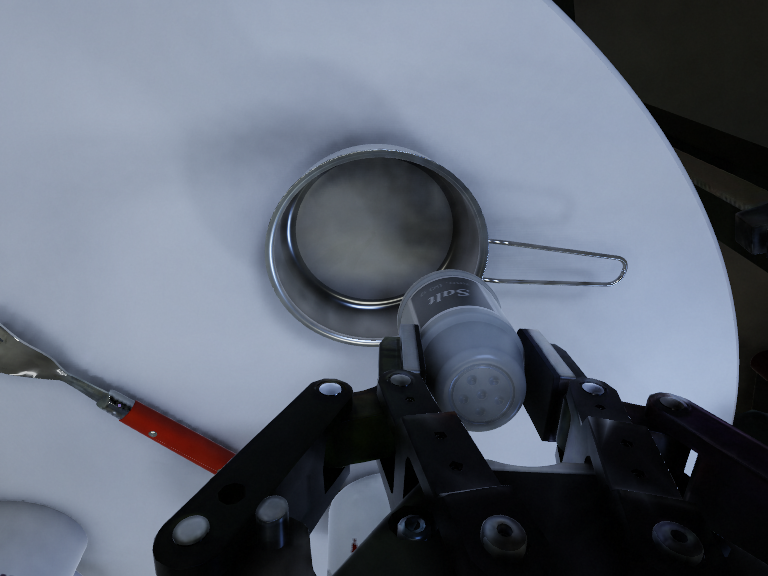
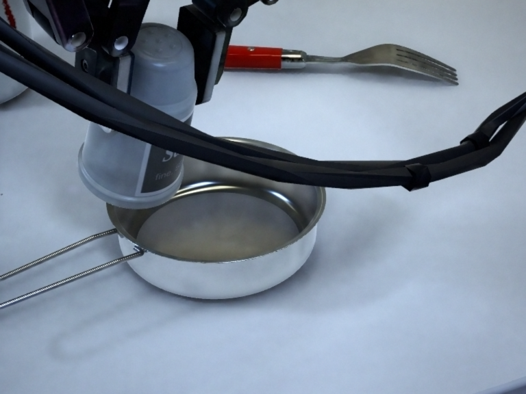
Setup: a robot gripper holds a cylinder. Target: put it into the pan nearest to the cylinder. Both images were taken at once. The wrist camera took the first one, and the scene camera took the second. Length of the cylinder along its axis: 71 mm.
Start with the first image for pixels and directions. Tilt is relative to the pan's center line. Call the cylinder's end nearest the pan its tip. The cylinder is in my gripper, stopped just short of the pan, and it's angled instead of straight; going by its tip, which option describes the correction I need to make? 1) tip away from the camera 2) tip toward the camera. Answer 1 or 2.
2
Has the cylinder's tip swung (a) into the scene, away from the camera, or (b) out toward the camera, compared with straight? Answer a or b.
a
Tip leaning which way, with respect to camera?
Away from the camera.
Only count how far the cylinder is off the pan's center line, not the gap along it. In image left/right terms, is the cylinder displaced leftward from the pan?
No
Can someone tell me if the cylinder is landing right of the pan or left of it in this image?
It's landing right of it.
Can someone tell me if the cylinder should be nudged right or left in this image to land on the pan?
It should be nudged left.
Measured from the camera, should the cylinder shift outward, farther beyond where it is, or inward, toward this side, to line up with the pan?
Inward
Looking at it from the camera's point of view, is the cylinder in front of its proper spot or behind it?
behind
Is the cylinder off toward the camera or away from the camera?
away from the camera
